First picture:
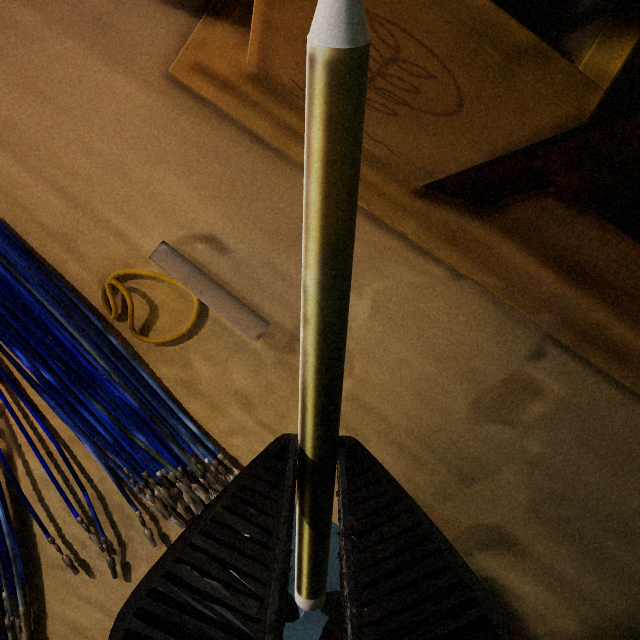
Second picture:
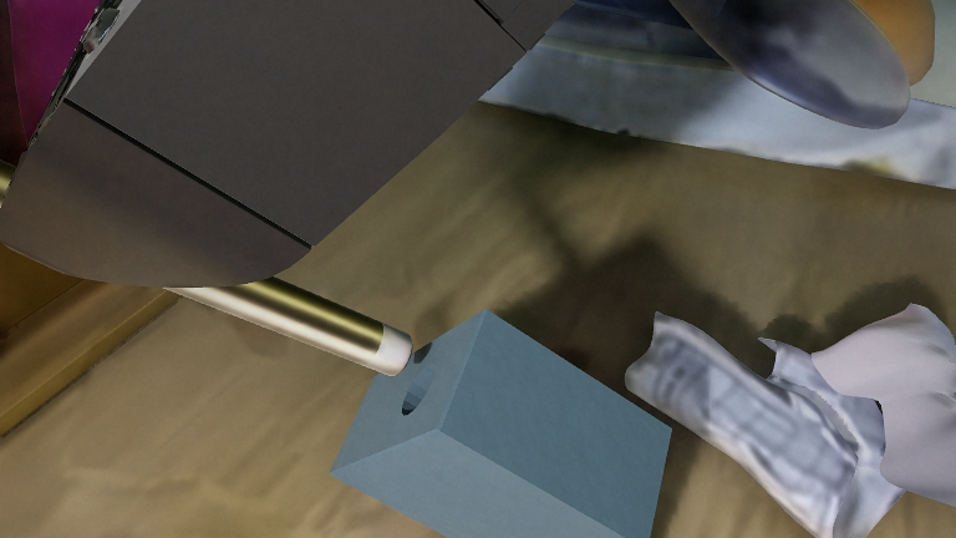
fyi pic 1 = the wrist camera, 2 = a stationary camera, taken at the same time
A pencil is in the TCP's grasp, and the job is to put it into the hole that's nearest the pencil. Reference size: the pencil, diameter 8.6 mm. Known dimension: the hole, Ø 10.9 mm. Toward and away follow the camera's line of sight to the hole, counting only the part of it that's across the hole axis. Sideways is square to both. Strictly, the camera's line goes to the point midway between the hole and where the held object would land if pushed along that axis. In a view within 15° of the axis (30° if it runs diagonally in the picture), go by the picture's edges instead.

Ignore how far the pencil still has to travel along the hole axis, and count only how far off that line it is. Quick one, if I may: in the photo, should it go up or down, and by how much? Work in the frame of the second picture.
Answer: Down, 3.7 mm
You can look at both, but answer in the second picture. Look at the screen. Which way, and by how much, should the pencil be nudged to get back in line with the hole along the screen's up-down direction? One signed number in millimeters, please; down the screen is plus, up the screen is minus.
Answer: +3.7 mm
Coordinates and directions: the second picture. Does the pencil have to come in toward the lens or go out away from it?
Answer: in
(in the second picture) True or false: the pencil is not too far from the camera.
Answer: False
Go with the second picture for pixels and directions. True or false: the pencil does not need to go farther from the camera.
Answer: True
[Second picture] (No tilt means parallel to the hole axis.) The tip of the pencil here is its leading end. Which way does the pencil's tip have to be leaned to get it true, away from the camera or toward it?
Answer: Toward
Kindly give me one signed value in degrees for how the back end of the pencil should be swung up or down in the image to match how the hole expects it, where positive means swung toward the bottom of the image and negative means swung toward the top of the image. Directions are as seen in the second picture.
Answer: -8°
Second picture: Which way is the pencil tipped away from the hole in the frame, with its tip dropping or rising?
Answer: rising
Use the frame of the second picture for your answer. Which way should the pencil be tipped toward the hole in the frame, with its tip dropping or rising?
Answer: dropping
